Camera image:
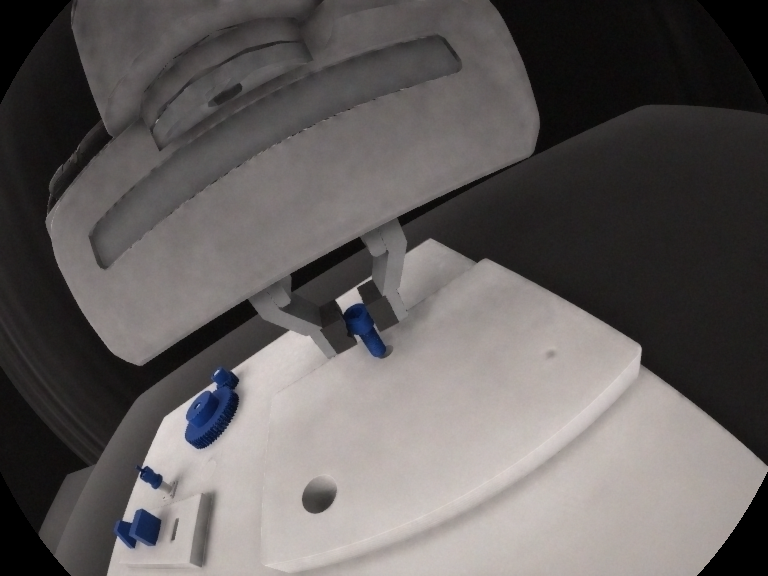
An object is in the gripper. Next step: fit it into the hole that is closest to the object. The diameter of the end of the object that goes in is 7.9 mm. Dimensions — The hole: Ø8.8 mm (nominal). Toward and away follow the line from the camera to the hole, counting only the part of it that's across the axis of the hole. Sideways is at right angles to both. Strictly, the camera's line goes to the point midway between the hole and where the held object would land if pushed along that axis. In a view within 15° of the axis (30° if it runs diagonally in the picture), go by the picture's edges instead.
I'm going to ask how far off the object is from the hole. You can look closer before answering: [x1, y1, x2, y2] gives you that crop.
[320, 290, 420, 390]
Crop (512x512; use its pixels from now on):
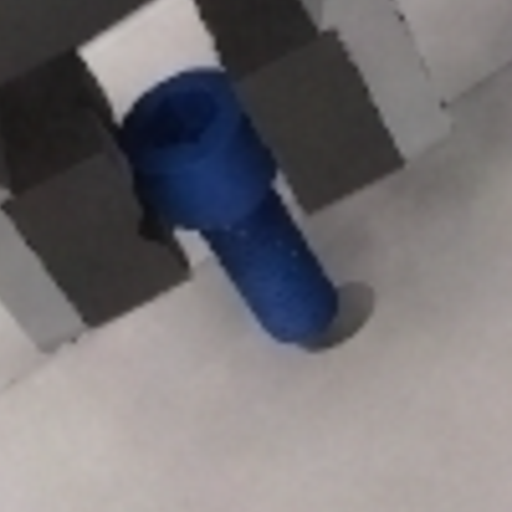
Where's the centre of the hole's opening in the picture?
(334, 315)
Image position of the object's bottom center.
(300, 311)
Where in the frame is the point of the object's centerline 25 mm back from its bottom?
(193, 139)
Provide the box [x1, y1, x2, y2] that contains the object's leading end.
[262, 278, 339, 345]
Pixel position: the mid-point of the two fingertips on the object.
(242, 221)
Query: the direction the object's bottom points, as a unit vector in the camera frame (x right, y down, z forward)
[0.35, 0.72, 0.59]
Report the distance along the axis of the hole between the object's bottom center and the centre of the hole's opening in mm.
1.4 mm
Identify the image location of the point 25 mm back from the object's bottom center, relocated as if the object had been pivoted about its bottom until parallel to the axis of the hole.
(156, 123)
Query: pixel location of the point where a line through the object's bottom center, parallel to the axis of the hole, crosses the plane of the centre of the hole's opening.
(307, 320)
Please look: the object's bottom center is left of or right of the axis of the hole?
Left
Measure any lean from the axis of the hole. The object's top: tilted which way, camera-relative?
Toward the camera.
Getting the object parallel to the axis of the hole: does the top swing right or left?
Left
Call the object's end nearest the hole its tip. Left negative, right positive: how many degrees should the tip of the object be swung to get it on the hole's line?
4°
